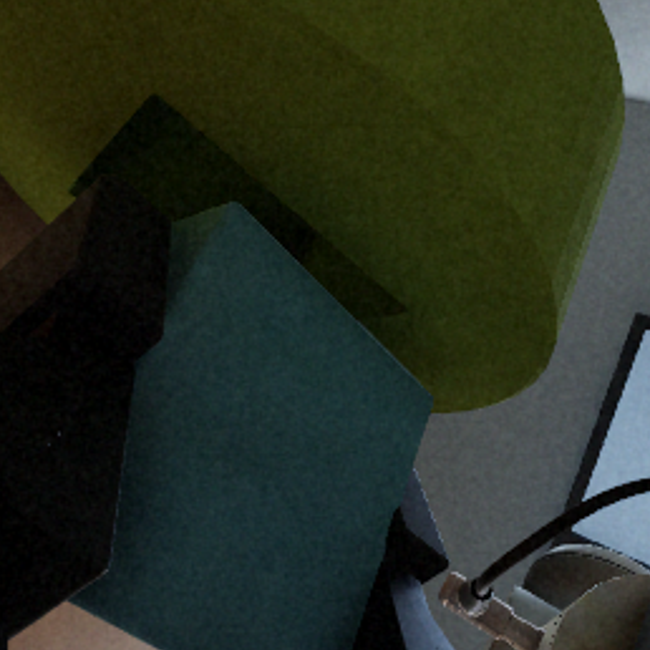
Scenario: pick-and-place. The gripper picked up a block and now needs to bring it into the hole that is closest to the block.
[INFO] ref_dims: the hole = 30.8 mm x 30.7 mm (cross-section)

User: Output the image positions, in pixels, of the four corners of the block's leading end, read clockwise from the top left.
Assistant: (77, 254), (236, 195), (438, 397), (251, 397)
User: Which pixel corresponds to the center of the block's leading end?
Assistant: (246, 321)
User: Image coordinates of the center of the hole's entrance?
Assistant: (218, 244)
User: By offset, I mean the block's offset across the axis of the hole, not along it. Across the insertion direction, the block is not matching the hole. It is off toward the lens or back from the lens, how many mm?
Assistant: Back from the lens, 2.0 mm.
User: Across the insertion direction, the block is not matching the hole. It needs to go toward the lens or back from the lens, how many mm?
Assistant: Toward the lens, 2.0 mm.
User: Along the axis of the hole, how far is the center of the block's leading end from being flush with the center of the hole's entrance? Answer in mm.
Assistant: 5.1 mm
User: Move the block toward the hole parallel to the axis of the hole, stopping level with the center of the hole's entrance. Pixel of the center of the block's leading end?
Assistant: (268, 283)
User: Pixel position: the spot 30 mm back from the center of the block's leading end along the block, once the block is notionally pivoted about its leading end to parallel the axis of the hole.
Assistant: (80, 603)
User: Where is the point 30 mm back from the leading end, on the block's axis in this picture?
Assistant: (91, 611)
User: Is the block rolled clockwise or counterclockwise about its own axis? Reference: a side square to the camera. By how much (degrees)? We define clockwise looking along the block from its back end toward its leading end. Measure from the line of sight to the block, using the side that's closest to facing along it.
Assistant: Clockwise, 30°
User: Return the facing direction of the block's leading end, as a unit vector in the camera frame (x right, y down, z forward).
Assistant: [0.40, -0.76, 0.52]
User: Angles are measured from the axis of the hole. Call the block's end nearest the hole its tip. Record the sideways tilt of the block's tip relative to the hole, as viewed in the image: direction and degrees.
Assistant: Left, 2°
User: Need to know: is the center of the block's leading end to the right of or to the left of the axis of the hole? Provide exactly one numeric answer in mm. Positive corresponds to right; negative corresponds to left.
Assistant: +6.8
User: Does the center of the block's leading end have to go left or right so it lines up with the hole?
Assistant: Left
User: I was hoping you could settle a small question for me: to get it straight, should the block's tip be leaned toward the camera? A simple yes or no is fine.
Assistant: Yes
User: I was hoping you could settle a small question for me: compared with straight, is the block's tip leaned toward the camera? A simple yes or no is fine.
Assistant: No
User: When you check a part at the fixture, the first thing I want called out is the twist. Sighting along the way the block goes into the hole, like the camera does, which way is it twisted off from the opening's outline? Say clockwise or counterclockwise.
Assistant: clockwise
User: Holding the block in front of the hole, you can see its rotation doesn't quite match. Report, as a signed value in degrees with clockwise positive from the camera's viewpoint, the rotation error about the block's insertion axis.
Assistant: +9 degrees
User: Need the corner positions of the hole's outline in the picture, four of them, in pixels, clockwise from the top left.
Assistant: (153, 91), (411, 311), (257, 336), (66, 190)
